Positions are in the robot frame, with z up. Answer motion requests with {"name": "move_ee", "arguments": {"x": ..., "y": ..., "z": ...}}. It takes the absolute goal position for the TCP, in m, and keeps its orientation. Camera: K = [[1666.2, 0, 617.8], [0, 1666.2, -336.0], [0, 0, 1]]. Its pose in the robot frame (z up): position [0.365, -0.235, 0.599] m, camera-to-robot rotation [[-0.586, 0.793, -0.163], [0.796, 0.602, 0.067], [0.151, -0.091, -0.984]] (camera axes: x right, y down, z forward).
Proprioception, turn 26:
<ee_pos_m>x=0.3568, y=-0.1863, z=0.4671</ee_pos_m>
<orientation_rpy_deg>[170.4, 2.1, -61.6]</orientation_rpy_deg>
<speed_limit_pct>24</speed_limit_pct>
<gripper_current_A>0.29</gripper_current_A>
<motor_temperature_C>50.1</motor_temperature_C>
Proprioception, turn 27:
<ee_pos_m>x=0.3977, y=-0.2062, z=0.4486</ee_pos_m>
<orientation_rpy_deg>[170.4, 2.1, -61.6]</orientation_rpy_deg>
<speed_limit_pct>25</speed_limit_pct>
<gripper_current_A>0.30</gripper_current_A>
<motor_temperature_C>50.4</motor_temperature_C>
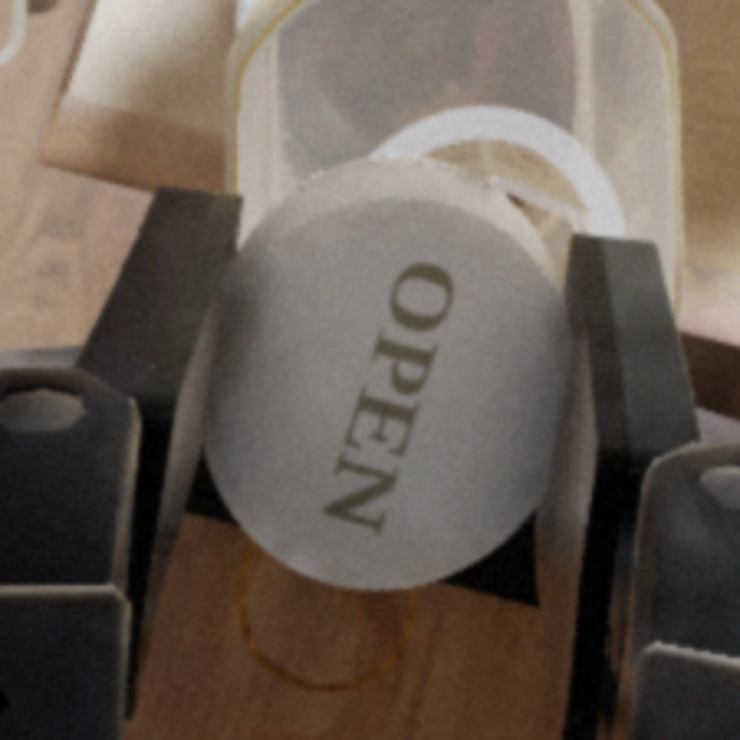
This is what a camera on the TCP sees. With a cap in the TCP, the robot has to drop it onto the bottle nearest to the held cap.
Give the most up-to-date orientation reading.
[170.4, 2.1, -61.6]

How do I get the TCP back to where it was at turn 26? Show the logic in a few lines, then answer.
Now at x=0.3977, y=-0.2062, z=0.4486
Move by x=-0.0409, y=0.0199, z=0.0185
x: 0.3977 - 0.0409 = 0.3568
y: -0.2062 + 0.0199 = -0.1863
z: 0.4486 + 0.0185 = 0.4671
So: {"name": "move_ee", "arguments": {"x": 0.3568, "y": -0.1863, "z": 0.4671}}

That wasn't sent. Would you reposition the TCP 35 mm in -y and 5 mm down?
{"name": "move_ee", "arguments": {"x": 0.3977, "y": -0.2412, "z": 0.4436}}
